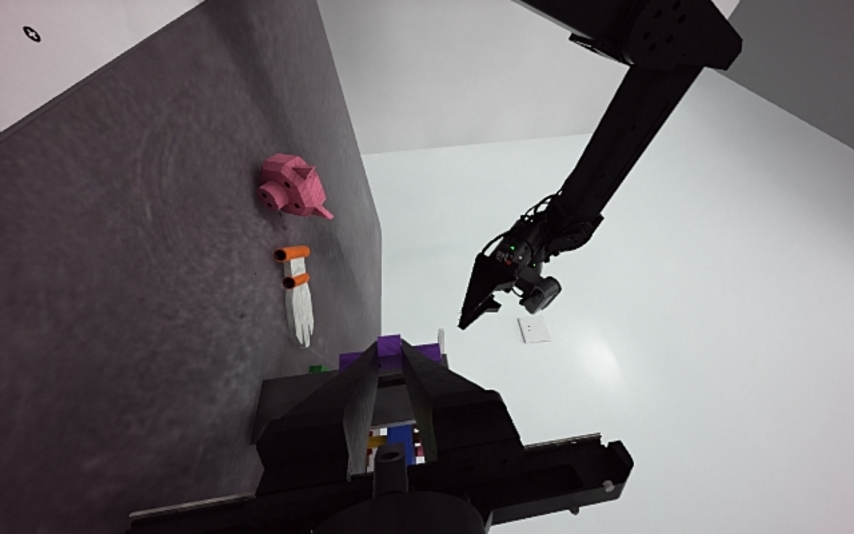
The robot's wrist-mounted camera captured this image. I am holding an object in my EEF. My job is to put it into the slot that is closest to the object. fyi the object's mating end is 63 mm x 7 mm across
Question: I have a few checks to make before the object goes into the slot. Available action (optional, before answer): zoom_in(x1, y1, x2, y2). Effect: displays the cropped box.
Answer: zoom_in(330, 280, 490, 440)
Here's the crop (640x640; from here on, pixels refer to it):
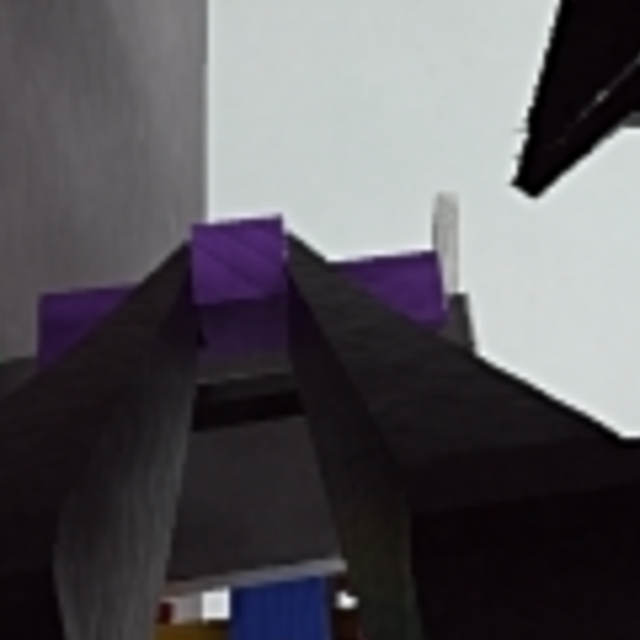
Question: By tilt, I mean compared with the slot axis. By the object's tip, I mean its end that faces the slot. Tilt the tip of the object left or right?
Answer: Right
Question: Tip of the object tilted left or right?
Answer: Left
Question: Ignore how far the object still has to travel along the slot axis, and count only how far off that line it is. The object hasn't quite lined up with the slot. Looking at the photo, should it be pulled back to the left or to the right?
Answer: It should be pulled back to the left.
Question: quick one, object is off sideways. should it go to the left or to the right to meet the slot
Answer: to the left
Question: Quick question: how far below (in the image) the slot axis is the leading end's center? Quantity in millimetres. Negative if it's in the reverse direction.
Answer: -4.5
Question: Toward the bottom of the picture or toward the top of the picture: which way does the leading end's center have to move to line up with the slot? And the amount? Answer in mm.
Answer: down, 4.5 mm
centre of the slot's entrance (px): [229, 402]
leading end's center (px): [255, 372]
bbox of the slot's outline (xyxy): [75, 357, 383, 449]
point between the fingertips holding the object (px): [238, 252]
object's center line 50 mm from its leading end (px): [246, 310]
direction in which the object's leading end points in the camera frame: [-0.08, 0.54, 0.83]
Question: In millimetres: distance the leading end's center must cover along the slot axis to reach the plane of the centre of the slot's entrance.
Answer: Can't tell exactly when looking along the axis: probably 0 to 20 mm. A look from the side would settle it.
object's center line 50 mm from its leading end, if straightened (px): [210, 309]
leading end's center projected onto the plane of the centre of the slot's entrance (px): [260, 380]
